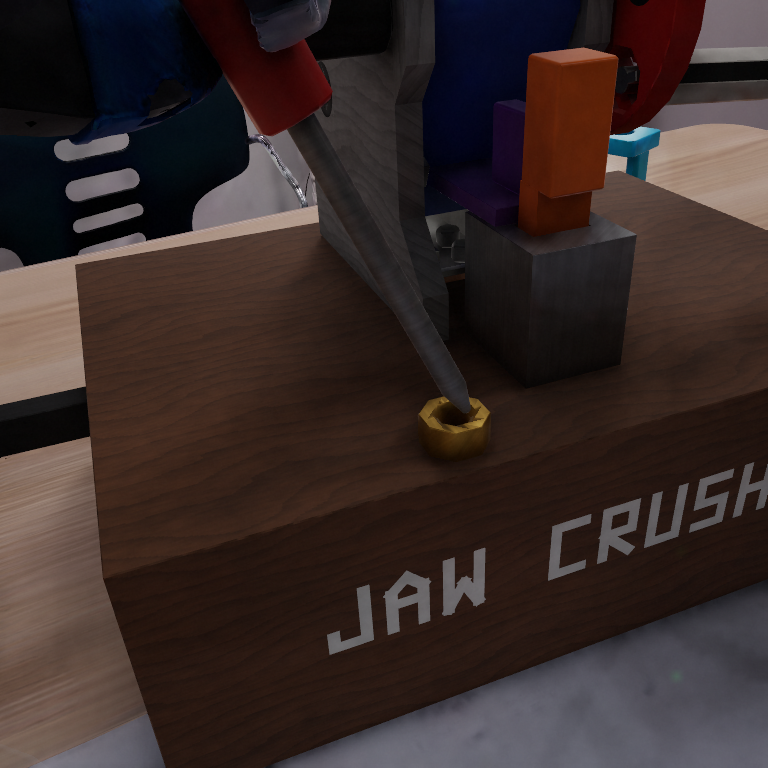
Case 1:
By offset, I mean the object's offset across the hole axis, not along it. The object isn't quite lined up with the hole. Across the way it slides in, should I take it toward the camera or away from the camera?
away
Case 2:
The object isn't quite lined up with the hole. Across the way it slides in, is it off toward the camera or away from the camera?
toward
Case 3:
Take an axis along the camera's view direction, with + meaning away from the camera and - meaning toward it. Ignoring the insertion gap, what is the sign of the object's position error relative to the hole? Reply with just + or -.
-
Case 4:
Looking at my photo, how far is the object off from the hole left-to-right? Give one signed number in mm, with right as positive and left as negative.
+3 mm
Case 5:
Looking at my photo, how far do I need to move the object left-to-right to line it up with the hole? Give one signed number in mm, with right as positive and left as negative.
-3 mm
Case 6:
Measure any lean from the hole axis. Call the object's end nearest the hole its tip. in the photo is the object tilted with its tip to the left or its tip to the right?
right
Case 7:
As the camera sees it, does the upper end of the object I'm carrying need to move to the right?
Yes
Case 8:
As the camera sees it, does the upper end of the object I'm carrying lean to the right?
No
